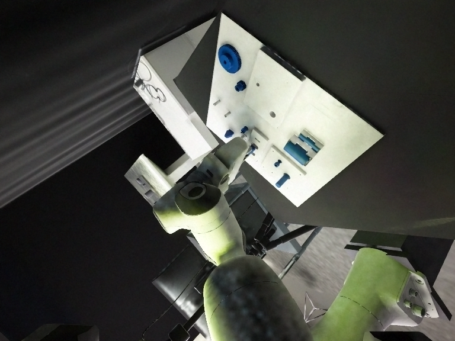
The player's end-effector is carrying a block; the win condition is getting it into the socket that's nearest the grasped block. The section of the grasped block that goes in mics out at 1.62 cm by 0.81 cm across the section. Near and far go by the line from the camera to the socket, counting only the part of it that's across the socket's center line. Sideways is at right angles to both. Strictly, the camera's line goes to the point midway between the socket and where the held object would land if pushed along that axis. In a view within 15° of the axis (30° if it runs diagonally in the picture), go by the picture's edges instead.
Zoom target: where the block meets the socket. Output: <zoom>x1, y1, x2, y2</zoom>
<zoom>210, 100, 310, 200</zoom>
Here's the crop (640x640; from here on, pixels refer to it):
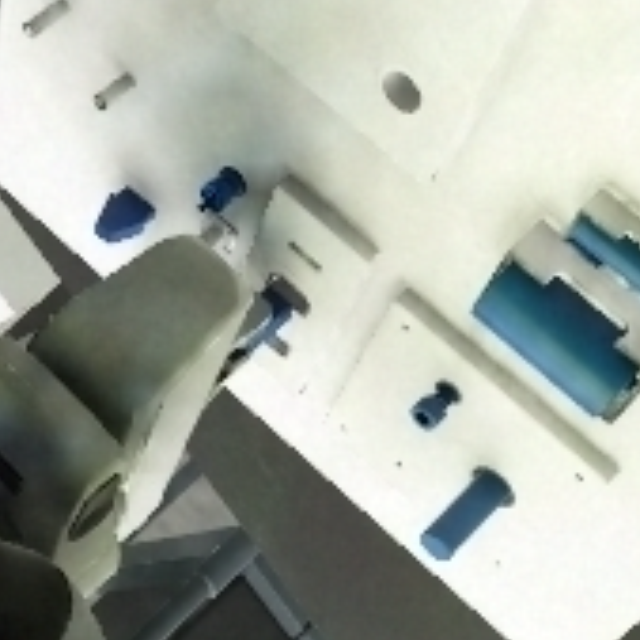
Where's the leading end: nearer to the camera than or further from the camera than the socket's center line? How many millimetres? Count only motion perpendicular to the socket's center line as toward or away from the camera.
Can't tell exactly from this view: somewhere between 3.0 mm nearer and 10.0 mm further. I'd look again from closer, or from another side.
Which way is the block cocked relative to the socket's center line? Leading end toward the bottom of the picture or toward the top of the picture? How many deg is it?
Unclear from this view: somewhere between 5 deg up and 23 deg down. I'd look again from closer, or from another side.
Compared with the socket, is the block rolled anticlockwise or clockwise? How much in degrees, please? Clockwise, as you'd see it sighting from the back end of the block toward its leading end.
Unclear from this view: somewhere between 24 deg clockwise and 20 deg anticlockwise. I'd look again from closer, or from another side.
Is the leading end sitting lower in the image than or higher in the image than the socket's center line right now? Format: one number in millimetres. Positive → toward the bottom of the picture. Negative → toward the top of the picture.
-0.4
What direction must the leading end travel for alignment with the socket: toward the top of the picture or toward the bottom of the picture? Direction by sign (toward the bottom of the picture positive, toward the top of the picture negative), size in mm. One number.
0.4
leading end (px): (278, 302)
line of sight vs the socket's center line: 58 deg
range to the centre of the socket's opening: 73.9 cm
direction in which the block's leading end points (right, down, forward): [0.71, -0.56, 0.42]
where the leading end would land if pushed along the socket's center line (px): (287, 294)
